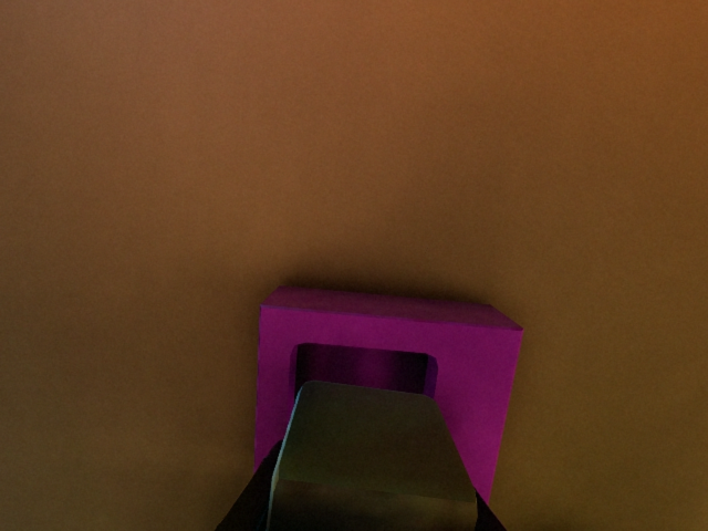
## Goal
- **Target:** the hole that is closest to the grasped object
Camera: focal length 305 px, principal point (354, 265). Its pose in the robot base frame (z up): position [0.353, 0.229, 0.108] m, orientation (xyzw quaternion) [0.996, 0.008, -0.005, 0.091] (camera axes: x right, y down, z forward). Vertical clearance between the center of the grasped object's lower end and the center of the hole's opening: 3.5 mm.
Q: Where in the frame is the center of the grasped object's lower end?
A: (359, 442)

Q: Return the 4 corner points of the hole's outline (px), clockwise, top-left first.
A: (291, 341), (440, 354), (421, 482), (283, 470)

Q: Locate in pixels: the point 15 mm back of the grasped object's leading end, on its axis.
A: (361, 485)

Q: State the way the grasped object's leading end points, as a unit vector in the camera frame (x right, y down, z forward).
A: [0.00, -0.17, 0.98]

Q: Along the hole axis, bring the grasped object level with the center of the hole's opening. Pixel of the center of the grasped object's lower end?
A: (359, 433)

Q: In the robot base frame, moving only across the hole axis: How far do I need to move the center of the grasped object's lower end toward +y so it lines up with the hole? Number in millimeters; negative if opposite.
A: +6.6

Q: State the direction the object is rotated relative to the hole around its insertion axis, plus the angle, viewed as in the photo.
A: clockwise, 3°

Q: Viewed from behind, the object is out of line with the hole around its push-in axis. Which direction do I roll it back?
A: Counterclockwise

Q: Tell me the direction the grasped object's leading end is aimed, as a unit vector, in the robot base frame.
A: [-0.01, -0.01, -1.00]

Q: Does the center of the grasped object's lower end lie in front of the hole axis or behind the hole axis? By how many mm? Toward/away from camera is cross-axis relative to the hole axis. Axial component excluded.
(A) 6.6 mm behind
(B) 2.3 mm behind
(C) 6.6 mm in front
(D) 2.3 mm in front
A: A

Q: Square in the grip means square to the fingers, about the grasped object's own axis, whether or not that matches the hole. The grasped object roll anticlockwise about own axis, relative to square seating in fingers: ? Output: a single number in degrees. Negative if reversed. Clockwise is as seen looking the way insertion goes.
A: -9

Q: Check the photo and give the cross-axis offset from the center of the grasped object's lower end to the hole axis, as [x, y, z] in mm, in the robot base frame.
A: [-0.4, 6.6, 0.0]
